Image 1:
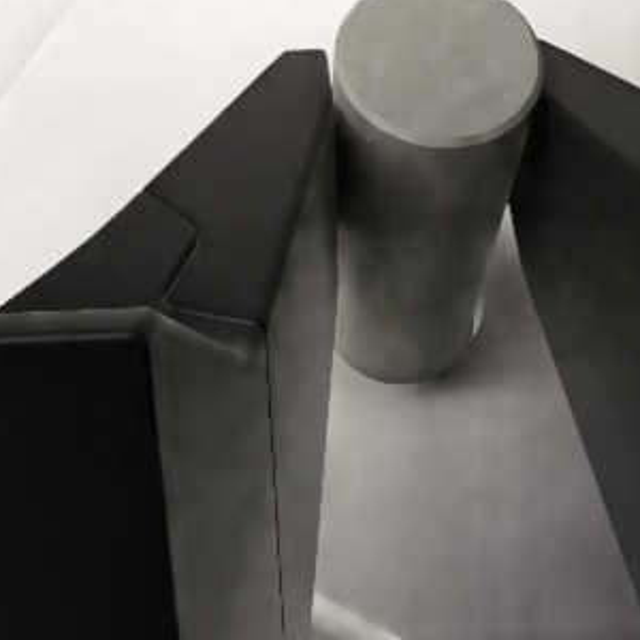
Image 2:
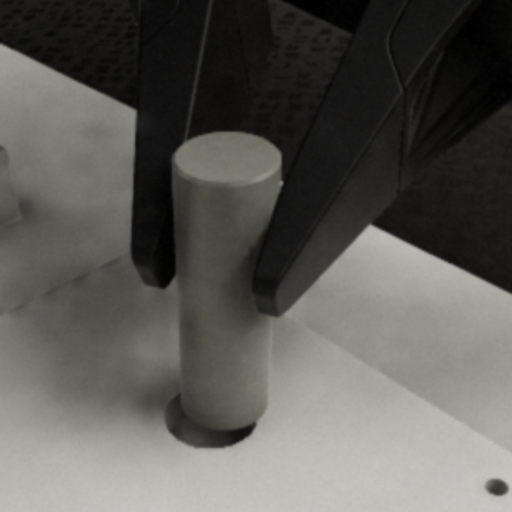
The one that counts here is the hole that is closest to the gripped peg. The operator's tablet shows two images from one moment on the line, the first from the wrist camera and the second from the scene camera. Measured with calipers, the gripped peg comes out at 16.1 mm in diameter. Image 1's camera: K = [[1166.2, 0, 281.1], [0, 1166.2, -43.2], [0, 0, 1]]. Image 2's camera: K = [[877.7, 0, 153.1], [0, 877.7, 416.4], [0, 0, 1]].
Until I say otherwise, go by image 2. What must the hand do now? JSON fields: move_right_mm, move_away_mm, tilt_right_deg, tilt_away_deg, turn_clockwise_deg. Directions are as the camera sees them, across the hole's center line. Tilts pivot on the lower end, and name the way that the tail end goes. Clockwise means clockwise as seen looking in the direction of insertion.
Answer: {"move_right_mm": -2.6, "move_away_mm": -2.1, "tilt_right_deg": -1, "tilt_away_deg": 1, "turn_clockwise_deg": 0}
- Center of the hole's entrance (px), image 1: (406, 291)
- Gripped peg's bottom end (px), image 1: (395, 312)
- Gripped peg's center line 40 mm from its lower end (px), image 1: (427, 118)
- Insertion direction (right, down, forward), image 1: [-0.02, 0.63, 0.78]
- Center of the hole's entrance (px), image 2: (210, 414)
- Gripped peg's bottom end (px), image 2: (224, 401)
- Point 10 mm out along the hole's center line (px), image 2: (209, 373)
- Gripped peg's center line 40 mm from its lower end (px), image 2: (226, 212)
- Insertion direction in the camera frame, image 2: [0.07, 0.73, 0.68]
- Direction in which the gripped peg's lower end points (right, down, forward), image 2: [0.05, 0.71, 0.70]
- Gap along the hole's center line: 1.4 mm
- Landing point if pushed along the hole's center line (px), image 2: (224, 406)
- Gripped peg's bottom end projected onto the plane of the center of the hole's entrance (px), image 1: (394, 317)
